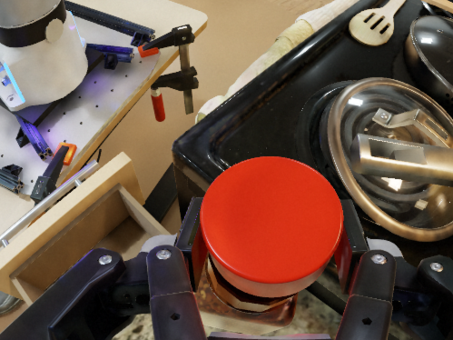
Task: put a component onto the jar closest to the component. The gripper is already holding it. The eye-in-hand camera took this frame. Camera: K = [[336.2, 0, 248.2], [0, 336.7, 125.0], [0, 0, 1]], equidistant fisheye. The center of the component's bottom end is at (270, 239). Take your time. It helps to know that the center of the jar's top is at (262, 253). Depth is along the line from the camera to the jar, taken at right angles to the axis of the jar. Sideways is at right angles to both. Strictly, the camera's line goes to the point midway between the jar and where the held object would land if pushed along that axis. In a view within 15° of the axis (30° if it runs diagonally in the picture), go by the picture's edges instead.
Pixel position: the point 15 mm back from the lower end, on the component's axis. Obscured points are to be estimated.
(271, 227)
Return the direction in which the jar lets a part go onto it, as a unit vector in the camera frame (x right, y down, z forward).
[-0.12, 0.61, 0.78]
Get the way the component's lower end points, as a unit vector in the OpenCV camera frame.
[0.04, 0.63, 0.77]
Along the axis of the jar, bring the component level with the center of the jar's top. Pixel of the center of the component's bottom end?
(268, 244)
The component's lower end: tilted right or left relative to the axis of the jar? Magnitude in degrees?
9 degrees right
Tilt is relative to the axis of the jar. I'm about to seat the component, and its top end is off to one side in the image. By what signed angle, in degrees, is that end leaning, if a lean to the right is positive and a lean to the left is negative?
-9°
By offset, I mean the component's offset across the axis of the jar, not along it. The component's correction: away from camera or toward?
Toward the camera.
